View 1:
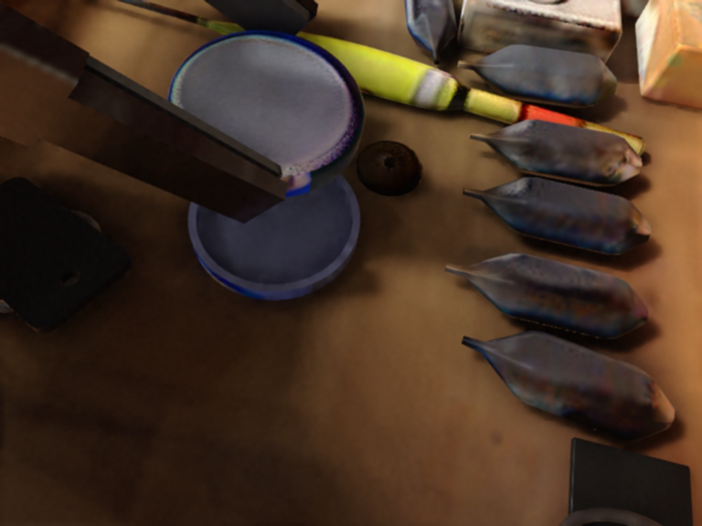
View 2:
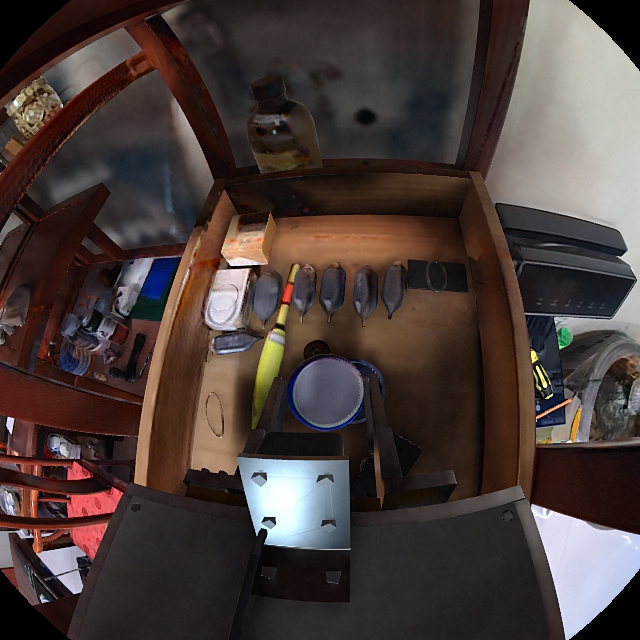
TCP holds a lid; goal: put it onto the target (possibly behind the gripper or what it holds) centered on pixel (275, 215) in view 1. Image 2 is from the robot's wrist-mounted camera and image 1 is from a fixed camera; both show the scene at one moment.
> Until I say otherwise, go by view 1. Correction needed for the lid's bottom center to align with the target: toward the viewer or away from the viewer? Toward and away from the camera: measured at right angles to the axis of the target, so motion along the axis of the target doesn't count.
Toward
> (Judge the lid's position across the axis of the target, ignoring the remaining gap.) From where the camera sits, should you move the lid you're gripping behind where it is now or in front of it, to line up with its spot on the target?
In front
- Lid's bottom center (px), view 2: (326, 392)
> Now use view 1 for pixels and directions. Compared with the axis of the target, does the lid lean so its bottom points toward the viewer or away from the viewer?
Away
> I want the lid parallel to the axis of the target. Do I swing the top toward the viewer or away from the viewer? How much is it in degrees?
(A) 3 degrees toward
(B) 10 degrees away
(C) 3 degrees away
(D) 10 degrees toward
C
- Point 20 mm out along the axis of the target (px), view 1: (272, 166)
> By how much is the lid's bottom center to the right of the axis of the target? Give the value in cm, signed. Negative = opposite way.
0.0
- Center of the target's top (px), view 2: (352, 390)
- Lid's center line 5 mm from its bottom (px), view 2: (325, 390)
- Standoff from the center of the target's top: 2.0 cm
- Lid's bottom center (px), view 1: (268, 117)
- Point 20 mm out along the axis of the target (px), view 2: (350, 385)
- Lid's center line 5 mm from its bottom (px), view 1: (269, 103)
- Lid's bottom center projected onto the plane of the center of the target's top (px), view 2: (329, 396)
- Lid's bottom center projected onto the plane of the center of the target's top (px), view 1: (271, 168)
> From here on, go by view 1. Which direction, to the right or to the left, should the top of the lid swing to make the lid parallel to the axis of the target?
Left
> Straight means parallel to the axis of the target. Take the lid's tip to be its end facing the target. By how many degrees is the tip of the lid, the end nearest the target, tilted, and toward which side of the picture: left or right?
4° to the left
